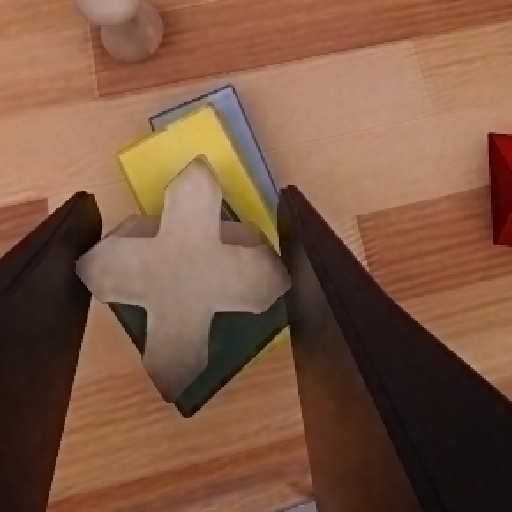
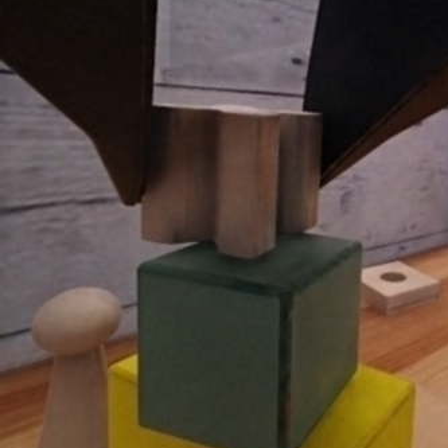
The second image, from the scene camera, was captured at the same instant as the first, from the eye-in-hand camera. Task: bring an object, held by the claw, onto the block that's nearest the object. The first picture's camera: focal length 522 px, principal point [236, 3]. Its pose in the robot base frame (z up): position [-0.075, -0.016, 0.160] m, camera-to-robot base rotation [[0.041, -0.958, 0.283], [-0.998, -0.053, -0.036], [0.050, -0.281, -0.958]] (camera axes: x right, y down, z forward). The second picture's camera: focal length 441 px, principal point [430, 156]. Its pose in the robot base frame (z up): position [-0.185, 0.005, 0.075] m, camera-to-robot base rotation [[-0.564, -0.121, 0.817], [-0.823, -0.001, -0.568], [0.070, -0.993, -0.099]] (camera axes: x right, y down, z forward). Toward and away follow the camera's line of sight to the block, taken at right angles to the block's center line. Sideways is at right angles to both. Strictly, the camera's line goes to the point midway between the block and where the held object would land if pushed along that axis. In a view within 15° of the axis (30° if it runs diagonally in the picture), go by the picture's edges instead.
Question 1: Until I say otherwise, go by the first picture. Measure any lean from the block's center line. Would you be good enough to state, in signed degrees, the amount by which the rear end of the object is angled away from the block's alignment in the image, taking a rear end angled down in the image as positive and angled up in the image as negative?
+2°
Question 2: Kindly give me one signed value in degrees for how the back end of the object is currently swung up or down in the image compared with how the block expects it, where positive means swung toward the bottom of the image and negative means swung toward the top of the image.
+2°
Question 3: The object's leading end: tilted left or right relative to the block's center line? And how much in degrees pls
1° right
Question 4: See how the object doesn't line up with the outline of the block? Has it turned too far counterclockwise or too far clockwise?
counterclockwise
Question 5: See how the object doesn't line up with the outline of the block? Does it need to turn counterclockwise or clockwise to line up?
clockwise
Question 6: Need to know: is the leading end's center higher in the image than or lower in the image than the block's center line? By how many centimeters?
1.02 cm higher
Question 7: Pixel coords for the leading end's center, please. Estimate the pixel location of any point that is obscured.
[191, 242]
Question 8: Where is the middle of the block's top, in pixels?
[201, 299]
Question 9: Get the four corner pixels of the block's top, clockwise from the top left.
[94, 288], [215, 186], [307, 310], [185, 425]
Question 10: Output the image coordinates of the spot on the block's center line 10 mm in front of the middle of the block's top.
[200, 314]
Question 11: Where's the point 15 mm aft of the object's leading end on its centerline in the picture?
[187, 259]
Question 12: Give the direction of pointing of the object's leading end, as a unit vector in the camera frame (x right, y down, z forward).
[-0.04, 0.25, 0.97]
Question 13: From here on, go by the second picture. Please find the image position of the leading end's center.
[238, 231]
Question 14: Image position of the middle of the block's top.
[264, 249]
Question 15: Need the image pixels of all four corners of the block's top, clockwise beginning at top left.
[133, 262], [248, 222], [365, 239], [287, 291]
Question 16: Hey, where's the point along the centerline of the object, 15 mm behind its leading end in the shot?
[240, 159]
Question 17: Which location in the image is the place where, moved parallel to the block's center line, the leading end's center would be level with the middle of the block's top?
[238, 236]
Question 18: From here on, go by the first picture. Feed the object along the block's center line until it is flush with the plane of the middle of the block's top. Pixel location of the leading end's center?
[191, 241]
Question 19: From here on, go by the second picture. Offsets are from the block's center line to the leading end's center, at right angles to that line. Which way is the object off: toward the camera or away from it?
Away from the camera, 9.3 mm.
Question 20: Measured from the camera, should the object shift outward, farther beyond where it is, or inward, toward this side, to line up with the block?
Inward
